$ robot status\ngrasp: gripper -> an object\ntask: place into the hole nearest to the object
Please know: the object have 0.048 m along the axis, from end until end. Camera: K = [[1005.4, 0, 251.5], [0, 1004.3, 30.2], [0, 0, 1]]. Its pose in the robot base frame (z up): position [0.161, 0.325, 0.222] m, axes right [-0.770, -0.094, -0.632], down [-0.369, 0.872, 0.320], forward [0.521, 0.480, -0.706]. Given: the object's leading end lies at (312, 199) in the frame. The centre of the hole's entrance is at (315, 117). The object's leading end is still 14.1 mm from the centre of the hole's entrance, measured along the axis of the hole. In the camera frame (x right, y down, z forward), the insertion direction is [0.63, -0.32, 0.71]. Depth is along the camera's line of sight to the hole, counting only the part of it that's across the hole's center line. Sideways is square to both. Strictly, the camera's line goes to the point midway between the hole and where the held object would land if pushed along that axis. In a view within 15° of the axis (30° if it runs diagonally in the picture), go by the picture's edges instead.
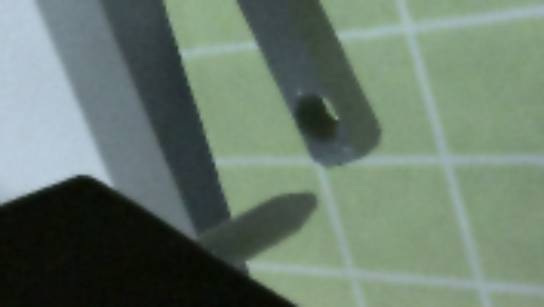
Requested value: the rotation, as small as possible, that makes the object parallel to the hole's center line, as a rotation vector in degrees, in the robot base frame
[-2, -6, 0]
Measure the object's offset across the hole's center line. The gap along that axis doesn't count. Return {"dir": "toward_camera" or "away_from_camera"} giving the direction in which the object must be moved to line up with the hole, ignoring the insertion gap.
{"dir": "away_from_camera"}
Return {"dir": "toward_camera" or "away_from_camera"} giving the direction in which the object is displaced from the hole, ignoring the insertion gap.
{"dir": "toward_camera"}
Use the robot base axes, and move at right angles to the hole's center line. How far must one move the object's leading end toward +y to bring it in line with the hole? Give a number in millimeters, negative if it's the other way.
-1.2
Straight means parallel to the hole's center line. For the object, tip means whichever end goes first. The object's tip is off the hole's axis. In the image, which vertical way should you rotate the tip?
Up
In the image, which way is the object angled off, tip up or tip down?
Tip down
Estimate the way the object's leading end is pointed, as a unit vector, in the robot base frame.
[-0.10, 0.03, -0.99]
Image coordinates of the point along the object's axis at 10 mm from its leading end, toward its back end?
(258, 229)
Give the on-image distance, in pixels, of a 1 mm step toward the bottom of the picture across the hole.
7.0
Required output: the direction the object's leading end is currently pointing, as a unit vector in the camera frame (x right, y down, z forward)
[0.70, -0.25, 0.66]
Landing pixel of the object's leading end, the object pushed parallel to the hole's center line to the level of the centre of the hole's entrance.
(372, 154)
